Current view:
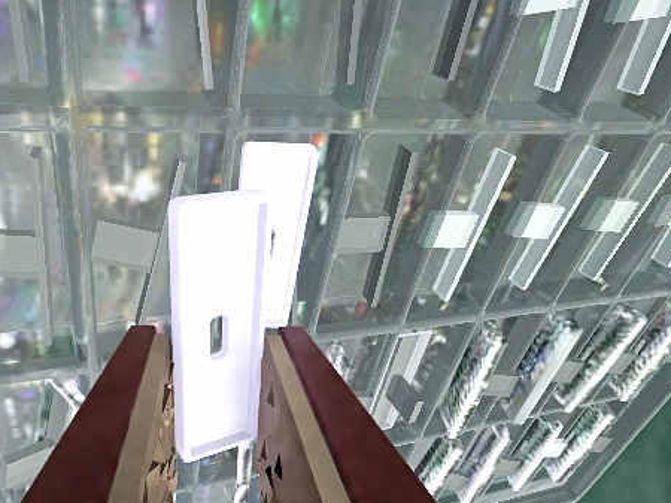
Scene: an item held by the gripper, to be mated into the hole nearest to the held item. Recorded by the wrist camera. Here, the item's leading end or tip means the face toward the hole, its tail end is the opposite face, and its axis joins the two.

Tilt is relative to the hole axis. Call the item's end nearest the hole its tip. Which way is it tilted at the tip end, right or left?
left
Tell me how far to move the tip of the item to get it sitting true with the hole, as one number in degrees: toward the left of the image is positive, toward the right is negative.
-11°
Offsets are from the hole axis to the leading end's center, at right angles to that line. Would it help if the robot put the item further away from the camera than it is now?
Yes
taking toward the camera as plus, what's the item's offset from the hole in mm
+1.0 mm
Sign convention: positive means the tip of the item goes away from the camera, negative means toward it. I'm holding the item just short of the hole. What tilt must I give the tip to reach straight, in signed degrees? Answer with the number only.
-4
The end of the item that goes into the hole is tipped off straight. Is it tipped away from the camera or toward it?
away
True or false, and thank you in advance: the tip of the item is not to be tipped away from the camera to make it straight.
True
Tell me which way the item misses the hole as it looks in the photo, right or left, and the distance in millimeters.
Right, 3.3 millimeters
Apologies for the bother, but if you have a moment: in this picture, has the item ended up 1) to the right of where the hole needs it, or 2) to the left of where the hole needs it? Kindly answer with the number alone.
1
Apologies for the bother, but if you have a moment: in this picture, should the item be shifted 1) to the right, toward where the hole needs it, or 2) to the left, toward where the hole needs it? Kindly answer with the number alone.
2
